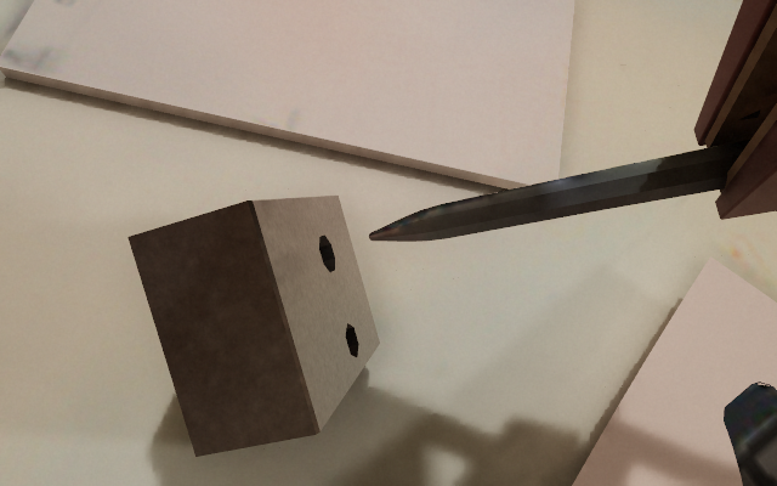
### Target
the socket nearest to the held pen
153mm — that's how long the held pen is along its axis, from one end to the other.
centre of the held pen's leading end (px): (369, 237)
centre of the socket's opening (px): (327, 253)
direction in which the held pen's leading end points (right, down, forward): [-0.90, 0.19, 0.39]
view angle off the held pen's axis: 65 deg
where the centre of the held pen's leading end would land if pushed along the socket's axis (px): (322, 250)
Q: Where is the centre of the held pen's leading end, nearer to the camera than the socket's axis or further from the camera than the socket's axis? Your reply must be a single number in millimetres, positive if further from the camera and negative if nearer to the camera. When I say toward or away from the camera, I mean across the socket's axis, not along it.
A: -2.6
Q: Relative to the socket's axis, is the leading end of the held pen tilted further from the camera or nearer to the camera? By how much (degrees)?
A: further, 10 deg
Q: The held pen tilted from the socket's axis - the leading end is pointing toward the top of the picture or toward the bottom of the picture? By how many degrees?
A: up, 3 deg
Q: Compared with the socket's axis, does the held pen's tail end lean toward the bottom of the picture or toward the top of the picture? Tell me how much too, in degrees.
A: down, 3 deg
